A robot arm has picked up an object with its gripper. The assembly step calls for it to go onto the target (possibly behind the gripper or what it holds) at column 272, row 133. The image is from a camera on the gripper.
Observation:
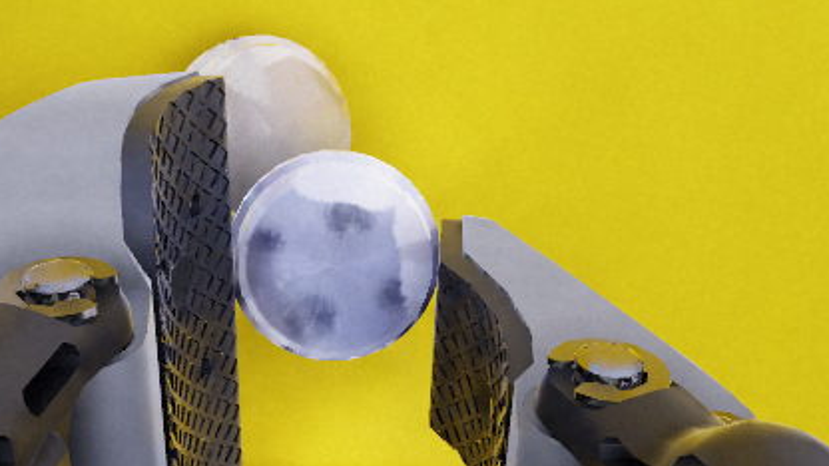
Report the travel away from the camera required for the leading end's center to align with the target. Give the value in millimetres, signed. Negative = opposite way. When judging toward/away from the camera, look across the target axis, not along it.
-6.1
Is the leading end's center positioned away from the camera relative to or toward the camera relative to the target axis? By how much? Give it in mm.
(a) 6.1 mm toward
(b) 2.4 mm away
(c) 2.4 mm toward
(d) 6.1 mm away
d
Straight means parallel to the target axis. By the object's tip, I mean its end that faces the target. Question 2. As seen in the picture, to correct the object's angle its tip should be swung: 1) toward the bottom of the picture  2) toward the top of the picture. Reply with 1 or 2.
1
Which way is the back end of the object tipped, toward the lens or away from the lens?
Toward the lens
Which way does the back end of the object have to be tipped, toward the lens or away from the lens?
Away from the lens
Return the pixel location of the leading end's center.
(333, 253)
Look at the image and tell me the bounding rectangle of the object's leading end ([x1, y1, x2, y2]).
[228, 149, 437, 352]
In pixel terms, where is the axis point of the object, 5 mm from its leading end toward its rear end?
(334, 263)
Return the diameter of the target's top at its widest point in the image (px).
177 px
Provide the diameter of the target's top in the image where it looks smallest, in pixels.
164 px
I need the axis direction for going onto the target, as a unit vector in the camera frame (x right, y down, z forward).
[-0.40, -0.13, 0.91]
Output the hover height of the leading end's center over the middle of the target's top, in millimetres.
13.1 mm
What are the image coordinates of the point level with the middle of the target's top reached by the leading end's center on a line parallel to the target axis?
(293, 240)
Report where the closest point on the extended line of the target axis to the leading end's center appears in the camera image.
(311, 137)
